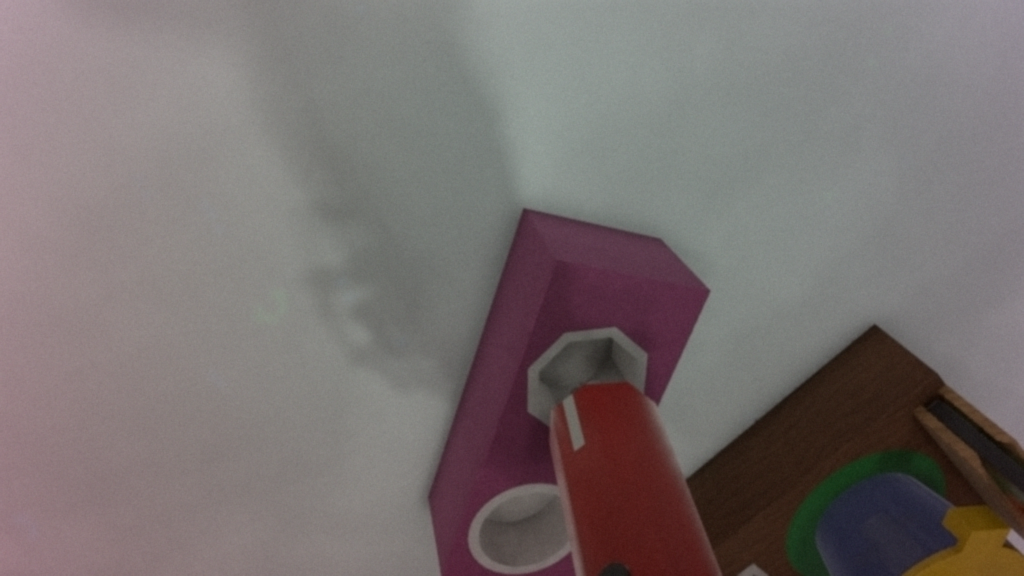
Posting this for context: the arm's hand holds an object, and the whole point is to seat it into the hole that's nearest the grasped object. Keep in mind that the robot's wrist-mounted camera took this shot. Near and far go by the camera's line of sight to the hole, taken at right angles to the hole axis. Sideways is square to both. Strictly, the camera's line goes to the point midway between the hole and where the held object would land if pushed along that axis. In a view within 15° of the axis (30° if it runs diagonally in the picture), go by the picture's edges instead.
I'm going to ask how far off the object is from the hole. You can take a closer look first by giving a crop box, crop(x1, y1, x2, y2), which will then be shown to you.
crop(360, 166, 770, 576)
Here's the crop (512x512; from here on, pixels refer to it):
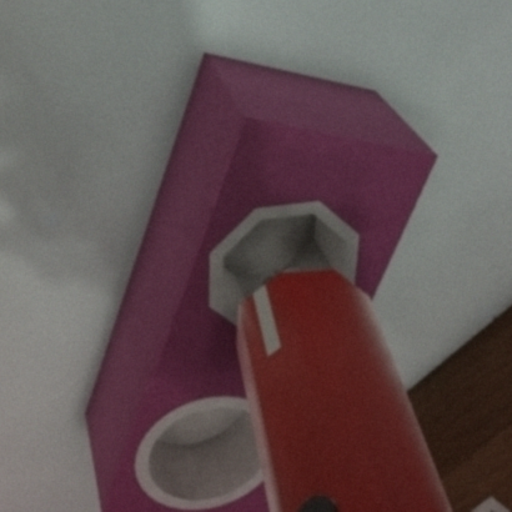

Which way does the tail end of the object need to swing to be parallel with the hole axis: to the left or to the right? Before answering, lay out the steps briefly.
Leading end at (290, 282)
50 mm back along its center line: (332, 426)
If it were straight, that would be at (357, 408)
The difference has a component of 30.8 px to the left
At about 4.38 px/mm, that's 30.8 / 4.38 = 7.0 mm
Its tail end leans asin(7.0 / 50) = 8° that way, so its leading end points to the right
Answer: Right

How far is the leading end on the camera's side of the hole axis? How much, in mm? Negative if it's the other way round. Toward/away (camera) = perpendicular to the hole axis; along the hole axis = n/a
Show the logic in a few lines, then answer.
Leading end at (290, 282), hole at (284, 270)
Gap along the axis ≈ 2.0 mm
Pushed straight in, it lands at (288, 278)
Its miss has a component of 8.6 px further from the camera
Scale that way ≈ 2.85 px/mm
Offset = 8.6 / 2.85 = 3.0 mm
Answer: -3.0

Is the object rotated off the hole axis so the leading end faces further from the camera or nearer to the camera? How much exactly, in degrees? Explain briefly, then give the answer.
If it were straight, the object would be seen about 40° from end-on
It's seen about 43° from end-on
Its tail end leans 43 - 40 = 3° further from the camera, so its leading end points nearer to the camera
Answer: 3 degrees nearer

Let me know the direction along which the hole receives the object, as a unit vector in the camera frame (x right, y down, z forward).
[-0.21, -0.46, 0.86]

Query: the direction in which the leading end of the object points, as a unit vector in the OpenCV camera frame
[-0.10, -0.55, 0.83]
